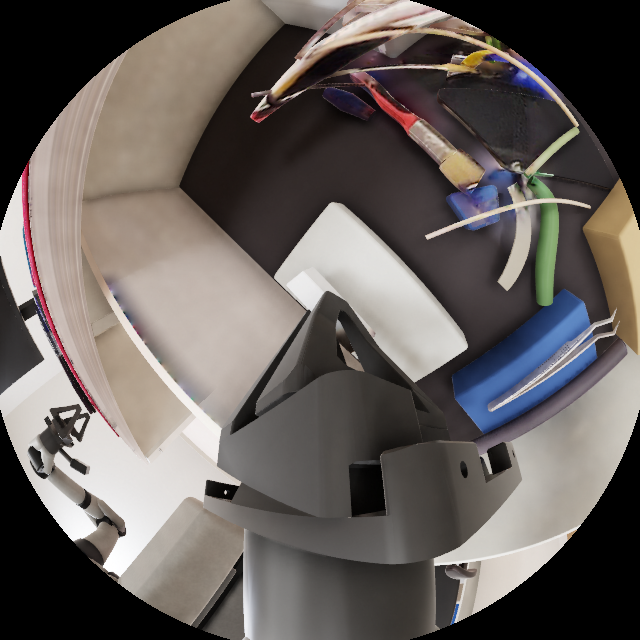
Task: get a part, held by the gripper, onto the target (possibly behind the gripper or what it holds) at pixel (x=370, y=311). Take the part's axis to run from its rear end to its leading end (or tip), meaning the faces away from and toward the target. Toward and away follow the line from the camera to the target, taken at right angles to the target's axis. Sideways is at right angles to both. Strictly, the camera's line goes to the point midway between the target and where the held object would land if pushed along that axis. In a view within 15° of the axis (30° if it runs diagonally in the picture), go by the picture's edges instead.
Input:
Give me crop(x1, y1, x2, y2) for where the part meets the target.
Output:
crop(120, 90, 500, 470)
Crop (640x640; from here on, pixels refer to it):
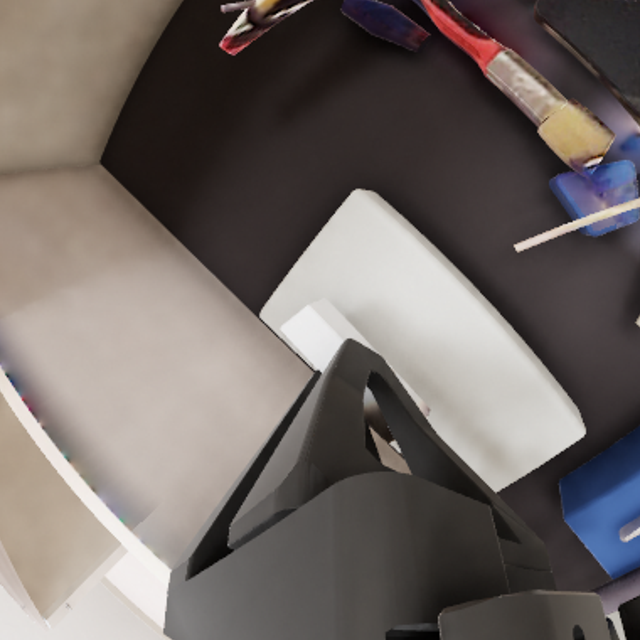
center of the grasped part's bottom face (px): (363, 363)
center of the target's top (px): (421, 372)
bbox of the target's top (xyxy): [256, 187, 588, 514]
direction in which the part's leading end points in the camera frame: [0.41, -0.36, 0.84]
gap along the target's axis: 19 mm
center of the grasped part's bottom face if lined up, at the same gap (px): (411, 394)
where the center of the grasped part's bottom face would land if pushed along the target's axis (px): (378, 345)
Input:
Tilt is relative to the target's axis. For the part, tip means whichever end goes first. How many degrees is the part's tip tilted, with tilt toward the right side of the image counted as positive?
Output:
4.2°
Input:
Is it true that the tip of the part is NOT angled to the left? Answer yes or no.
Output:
yes
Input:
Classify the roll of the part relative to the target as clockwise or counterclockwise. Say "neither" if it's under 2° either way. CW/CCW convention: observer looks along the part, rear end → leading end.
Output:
neither
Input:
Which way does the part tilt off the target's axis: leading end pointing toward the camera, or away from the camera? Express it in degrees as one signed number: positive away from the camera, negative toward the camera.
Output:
1.7
